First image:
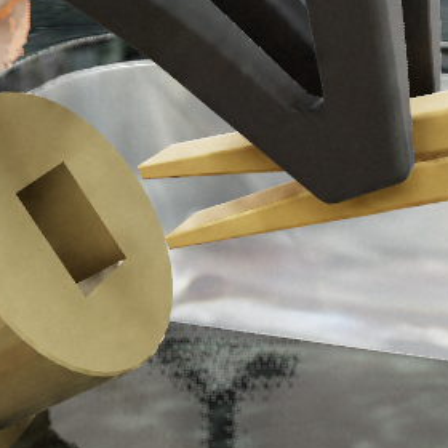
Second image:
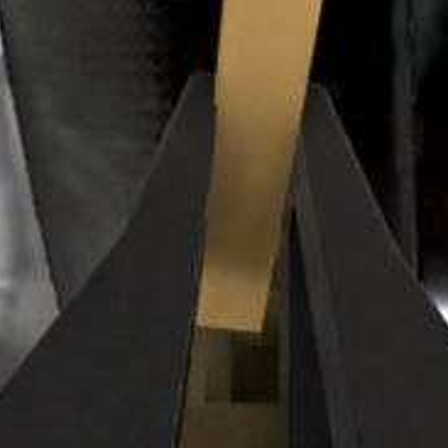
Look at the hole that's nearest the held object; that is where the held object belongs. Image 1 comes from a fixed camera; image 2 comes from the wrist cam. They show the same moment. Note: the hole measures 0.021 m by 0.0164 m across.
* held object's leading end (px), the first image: (170, 196)
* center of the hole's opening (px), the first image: (74, 227)
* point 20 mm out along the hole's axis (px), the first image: (160, 179)
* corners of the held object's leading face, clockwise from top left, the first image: (137, 166), (171, 144), (201, 224), (169, 249)
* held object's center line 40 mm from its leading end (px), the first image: (384, 157)
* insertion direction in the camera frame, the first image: [-0.80, 0.41, 0.43]
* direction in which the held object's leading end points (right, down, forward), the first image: [-0.83, 0.14, 0.54]
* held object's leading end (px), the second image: (230, 289)
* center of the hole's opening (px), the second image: (254, 345)
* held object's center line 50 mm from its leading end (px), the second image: (262, 59)
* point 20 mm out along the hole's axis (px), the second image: (241, 307)
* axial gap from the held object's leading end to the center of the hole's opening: 18.6 mm
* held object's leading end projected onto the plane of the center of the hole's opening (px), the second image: (243, 326)
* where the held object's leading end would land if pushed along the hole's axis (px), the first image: (90, 239)

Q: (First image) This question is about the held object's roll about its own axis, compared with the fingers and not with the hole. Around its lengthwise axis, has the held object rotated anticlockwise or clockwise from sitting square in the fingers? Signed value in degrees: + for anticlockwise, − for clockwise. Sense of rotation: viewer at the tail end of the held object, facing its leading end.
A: -3

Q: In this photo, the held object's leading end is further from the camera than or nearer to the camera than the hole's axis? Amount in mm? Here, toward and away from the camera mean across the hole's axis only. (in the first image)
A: further, 2.4 mm

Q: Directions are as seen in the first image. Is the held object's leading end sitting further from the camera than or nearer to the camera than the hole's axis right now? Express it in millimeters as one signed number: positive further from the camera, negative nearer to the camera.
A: 2.4

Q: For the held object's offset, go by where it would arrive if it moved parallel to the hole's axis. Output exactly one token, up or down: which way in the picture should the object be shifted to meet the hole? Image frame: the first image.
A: up

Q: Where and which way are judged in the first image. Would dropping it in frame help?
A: No

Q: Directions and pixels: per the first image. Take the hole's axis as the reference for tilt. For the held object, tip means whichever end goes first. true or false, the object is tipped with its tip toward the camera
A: false

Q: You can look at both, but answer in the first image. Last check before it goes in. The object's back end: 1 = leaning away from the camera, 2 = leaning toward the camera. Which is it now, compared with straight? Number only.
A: 2

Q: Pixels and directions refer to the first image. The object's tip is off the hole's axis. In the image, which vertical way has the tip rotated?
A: Up

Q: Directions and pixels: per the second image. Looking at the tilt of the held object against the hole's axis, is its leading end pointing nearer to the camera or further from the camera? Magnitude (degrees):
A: nearer, 9°

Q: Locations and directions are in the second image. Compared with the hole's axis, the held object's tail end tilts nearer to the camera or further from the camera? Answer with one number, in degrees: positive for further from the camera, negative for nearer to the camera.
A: 9
